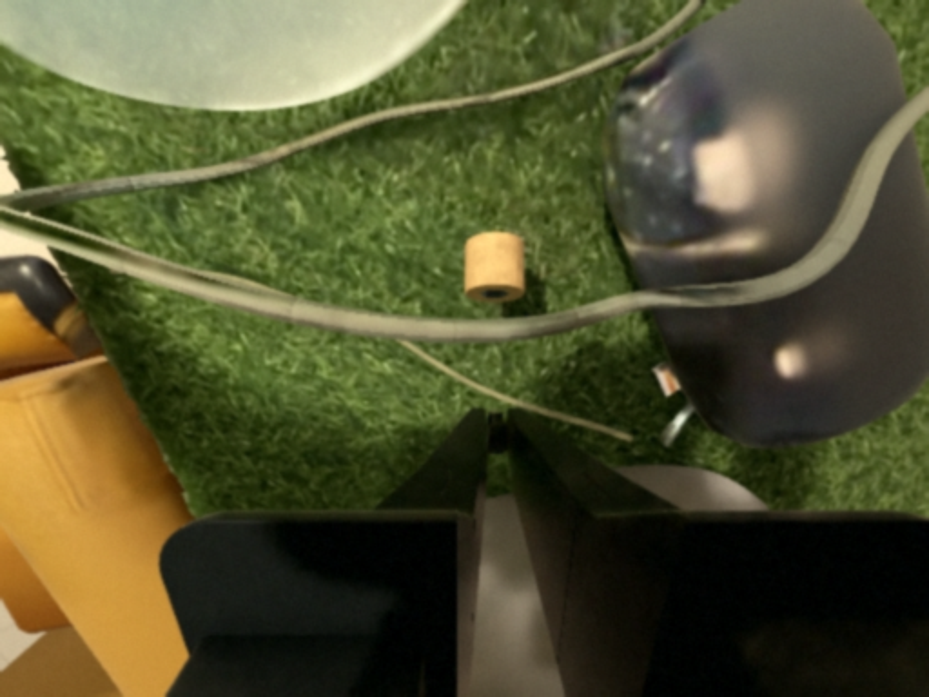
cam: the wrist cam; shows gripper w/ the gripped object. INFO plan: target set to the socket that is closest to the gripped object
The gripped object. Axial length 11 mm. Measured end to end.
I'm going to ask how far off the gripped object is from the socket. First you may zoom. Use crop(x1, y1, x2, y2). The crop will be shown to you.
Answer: crop(320, 180, 590, 450)
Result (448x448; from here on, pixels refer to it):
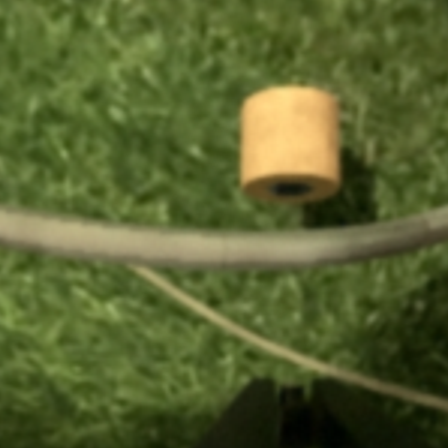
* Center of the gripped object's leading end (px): (292, 384)
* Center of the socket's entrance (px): (290, 189)
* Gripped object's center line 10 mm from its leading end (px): (291, 438)
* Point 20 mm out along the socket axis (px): (290, 291)
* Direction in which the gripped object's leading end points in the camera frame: [0.01, -0.99, -0.12]

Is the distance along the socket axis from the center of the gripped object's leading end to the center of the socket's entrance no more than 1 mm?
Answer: No
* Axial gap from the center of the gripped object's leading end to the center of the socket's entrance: 37.2 mm
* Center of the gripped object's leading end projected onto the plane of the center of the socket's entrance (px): (292, 182)

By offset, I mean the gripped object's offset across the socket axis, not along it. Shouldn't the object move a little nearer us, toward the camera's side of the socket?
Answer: No

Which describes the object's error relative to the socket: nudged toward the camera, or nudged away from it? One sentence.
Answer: It's nudged toward the camera.

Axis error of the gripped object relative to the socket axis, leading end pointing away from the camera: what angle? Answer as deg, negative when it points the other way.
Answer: -15

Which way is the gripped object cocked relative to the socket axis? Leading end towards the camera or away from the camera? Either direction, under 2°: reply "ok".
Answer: Towards
